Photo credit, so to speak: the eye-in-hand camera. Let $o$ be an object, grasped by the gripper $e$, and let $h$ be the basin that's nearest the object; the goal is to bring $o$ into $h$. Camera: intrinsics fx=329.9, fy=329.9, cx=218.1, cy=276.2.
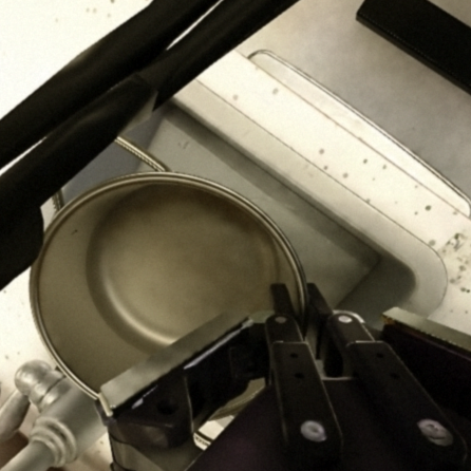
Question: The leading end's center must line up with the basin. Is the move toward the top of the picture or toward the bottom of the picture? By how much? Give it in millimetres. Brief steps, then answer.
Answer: Leading end at (186, 271), basin at (195, 266)
Gap along the axis ≈ 13.8 mm
Pushed straight in, it lands at (194, 266)
Its miss has a component of 0.4 px toward the bottom of the picture
Scale that way ≈ 1.43 px/mm
Offset = 0.4 / 1.43 = 0.3 mm
Answer: 0.3 mm up
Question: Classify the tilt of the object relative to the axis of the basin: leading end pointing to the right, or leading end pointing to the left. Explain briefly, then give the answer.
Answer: Leading end at (186, 271)
50 mm back along its center line: (171, 306)
If it were straight, that would be at (146, 297)
The difference has a component of 22.5 px to the right
At about 1.82 px/mm, that's 22.5 / 1.82 = 12.4 mm
Its rear end leans asin(12.4 / 50) = 14° that way, so its leading end points to the left
Answer: Left
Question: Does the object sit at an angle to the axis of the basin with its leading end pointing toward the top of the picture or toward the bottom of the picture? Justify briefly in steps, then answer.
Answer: Leading end at (186, 271)
50 mm back along its center line: (171, 306)
If it were straight, that would be at (146, 297)
The difference has a component of 8.2 px toward the bottom of the picture
At about 1.89 px/mm, that's 8.2 / 1.89 = 4.3 mm
Its rear end leans asin(4.3 / 50) = 5° that way, so its leading end points toward the top of the picture
Answer: Up
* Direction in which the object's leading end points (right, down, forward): [0.06, -0.36, 0.93]
